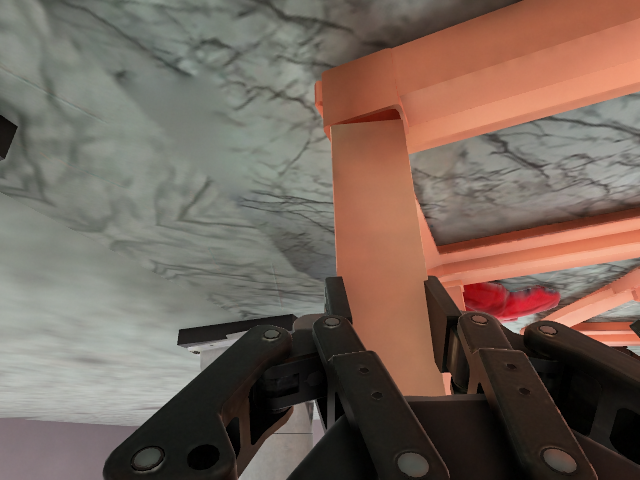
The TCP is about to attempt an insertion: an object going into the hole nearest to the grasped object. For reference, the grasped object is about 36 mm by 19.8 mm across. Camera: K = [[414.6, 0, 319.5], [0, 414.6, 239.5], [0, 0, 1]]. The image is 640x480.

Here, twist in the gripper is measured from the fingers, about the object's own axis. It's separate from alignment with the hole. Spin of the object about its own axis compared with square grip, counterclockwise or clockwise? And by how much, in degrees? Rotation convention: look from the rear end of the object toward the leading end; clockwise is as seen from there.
Counterclockwise, 7°
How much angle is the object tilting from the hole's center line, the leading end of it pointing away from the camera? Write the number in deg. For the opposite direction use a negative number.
1
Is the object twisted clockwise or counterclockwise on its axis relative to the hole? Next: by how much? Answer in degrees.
Clockwise, 18°
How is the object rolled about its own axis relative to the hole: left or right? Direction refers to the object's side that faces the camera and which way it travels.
Right
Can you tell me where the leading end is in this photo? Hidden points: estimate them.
(366, 136)
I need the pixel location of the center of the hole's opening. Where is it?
(366, 130)
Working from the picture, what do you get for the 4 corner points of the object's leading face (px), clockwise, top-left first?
(329, 125), (403, 118), (400, 146), (332, 151)
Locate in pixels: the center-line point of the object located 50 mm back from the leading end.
(374, 220)
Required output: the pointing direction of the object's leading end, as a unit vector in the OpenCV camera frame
[-0.02, -0.88, 0.47]
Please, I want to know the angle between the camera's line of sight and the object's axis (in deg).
48°
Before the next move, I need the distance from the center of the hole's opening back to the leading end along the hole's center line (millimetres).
4.0 mm
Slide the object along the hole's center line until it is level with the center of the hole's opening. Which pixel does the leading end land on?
(365, 130)
